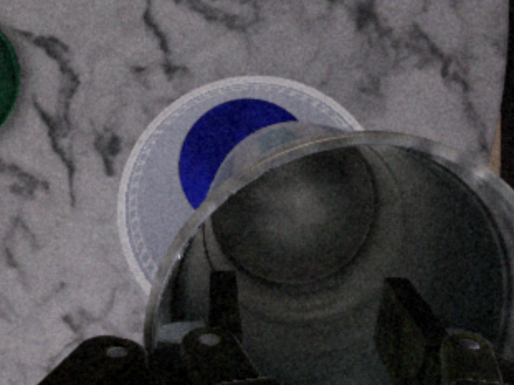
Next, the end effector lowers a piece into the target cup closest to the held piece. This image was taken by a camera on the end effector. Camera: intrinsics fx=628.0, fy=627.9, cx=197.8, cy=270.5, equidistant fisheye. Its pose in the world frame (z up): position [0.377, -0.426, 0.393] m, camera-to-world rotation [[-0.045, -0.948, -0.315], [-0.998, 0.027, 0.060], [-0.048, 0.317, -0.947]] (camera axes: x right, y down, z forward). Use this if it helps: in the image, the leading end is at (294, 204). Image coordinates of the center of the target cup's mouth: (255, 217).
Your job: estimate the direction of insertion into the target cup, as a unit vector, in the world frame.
[0.00, 0.00, -1.00]
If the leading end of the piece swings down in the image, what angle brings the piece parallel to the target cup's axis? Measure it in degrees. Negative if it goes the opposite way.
3
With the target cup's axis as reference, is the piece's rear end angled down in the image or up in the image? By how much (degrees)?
3° down
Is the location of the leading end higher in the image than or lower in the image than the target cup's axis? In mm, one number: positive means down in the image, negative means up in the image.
-8
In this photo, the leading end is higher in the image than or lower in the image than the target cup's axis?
higher
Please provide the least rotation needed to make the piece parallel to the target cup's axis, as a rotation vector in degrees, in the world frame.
[-2, 3, 0]
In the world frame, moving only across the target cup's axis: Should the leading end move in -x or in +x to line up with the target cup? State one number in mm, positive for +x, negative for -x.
-7
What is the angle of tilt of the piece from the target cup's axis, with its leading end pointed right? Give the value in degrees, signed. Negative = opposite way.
-2
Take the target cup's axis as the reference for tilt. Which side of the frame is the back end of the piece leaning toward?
Right
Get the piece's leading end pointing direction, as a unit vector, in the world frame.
[0.06, 0.03, -1.00]
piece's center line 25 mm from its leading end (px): (303, 223)
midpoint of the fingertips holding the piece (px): (305, 304)
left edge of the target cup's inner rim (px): (122, 215)
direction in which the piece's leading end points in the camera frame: [0.01, -0.37, 0.93]
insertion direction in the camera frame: [0.05, -0.32, 0.95]
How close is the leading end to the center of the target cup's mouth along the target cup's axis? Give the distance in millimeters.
Can't tell exactly from nearly end-on: roughly 0 to 25 mm. A look from the side would settle it.
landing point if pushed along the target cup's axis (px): (292, 199)
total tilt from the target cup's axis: 4°
